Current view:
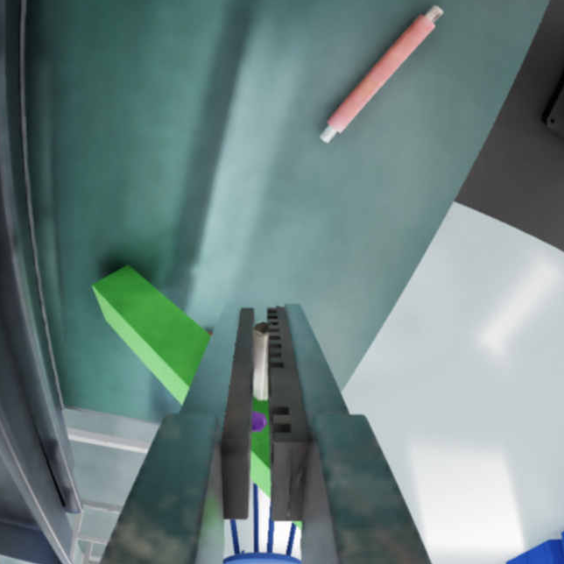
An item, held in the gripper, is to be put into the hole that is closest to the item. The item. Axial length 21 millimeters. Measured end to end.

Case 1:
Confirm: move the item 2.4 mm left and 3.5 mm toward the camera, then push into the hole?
No. Swing the item's tail end 4 degrees left, pivoting on its leading end. Then make that move, and slide it straight in.

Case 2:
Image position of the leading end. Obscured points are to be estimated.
(262, 393)

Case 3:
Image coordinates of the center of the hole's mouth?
(254, 421)

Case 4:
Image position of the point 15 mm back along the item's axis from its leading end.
(262, 349)

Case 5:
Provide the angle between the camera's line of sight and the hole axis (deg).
34 degrees

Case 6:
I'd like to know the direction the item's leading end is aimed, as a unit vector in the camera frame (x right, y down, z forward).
[0.04, 0.62, 0.78]

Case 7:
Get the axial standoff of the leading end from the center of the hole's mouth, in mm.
5.9 mm

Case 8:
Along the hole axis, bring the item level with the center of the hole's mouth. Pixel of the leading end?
(263, 408)
